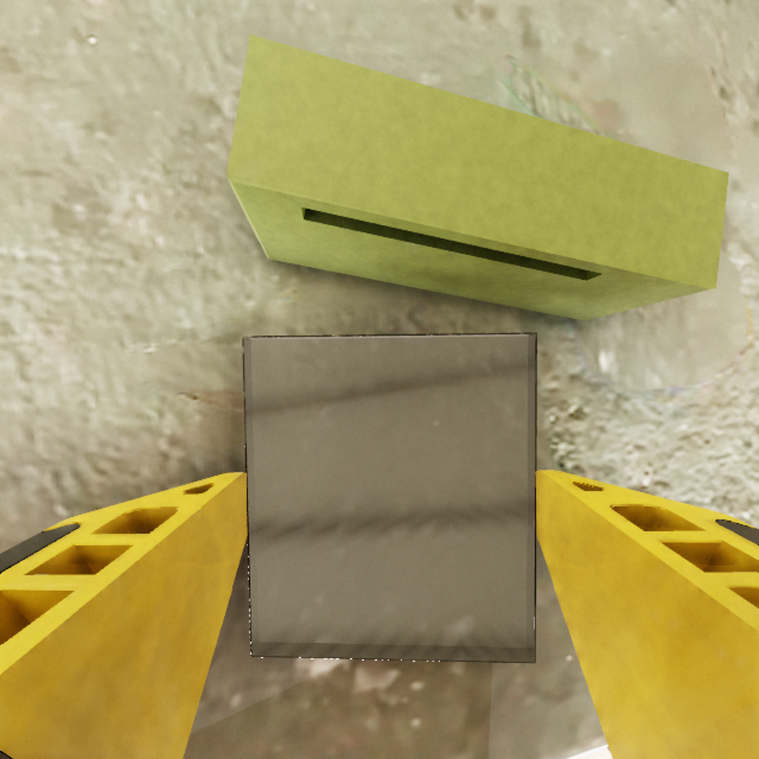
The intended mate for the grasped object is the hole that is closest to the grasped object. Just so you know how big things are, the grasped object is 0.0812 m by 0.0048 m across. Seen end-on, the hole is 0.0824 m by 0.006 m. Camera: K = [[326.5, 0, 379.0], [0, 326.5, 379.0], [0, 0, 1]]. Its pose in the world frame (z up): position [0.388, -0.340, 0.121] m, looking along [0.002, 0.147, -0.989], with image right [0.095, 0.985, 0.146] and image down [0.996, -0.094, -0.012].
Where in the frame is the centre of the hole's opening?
(458, 247)
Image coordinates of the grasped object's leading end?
(388, 335)
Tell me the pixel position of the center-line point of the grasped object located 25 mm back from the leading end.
(389, 423)
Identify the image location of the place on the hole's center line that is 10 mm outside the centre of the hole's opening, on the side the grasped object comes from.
(453, 284)
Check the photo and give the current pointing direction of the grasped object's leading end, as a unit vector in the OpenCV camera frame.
[-0.01, -1.00, -0.03]
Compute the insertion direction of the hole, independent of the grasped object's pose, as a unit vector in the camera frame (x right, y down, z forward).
[0.14, -0.99, 0.03]
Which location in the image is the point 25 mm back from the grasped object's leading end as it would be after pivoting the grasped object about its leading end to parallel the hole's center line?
(375, 423)
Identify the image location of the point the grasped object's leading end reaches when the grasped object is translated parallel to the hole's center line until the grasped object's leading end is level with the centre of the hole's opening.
(401, 248)
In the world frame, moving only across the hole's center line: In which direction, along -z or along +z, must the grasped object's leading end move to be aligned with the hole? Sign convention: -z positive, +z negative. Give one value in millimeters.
-8
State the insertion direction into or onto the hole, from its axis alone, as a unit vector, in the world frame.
[-0.97, 0.24, 0.00]
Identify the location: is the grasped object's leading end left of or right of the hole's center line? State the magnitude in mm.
16 mm left
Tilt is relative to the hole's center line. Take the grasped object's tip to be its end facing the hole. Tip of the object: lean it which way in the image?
Right
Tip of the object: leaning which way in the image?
Left
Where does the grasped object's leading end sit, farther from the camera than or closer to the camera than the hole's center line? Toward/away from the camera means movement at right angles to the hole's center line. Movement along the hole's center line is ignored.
Farther
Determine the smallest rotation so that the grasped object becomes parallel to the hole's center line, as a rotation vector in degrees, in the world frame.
[-1, -2, -9]
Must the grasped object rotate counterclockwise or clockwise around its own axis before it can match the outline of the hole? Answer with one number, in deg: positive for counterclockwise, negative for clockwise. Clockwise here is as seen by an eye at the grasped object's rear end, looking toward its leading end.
-9
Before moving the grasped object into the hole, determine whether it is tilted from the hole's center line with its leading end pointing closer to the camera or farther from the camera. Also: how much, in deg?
4° closer
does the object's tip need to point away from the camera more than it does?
yes
